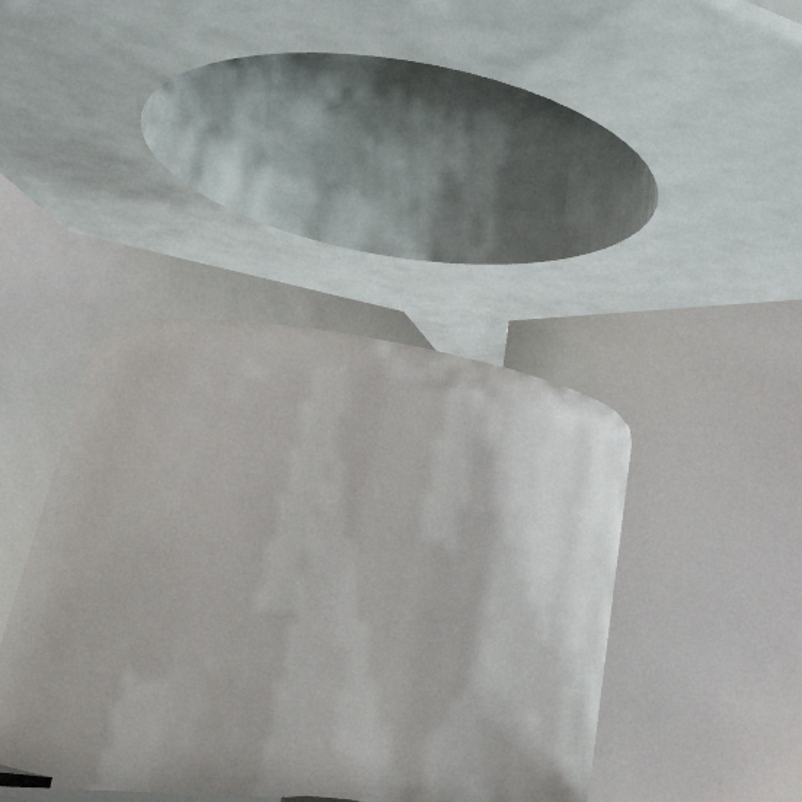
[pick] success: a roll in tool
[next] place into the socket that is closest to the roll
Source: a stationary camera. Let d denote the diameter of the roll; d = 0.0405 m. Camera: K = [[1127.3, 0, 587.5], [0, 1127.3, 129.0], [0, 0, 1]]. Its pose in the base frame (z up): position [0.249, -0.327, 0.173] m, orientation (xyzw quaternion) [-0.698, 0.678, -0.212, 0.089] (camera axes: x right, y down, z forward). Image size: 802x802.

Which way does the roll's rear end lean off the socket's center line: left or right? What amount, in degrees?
Left, 2°
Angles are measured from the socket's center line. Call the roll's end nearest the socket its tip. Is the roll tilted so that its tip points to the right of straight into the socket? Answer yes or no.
yes
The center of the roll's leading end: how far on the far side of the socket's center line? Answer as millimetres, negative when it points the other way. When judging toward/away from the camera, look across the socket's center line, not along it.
0
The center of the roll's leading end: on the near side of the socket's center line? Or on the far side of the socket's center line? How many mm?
0 mm
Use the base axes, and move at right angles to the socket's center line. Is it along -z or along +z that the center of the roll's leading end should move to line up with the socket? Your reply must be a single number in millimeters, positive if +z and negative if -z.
0
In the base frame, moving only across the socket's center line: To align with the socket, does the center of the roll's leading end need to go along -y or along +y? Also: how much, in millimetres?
0 mm
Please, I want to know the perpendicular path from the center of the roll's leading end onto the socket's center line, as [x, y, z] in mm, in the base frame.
[0.0, 0.4, 0.0]
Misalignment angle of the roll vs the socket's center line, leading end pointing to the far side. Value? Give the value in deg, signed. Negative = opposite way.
-3
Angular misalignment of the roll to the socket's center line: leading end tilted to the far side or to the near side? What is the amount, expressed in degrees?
Near side, 3°
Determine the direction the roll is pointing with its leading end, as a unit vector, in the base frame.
[0.99, -0.14, 0.06]
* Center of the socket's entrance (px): [405, 179]
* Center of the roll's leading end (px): [374, 383]
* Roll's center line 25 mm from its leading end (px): [296, 746]
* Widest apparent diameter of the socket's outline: 522 px
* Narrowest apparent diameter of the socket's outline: 195 px
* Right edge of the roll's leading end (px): [626, 427]
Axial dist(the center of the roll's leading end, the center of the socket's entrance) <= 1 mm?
No
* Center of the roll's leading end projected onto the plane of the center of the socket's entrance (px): [409, 180]
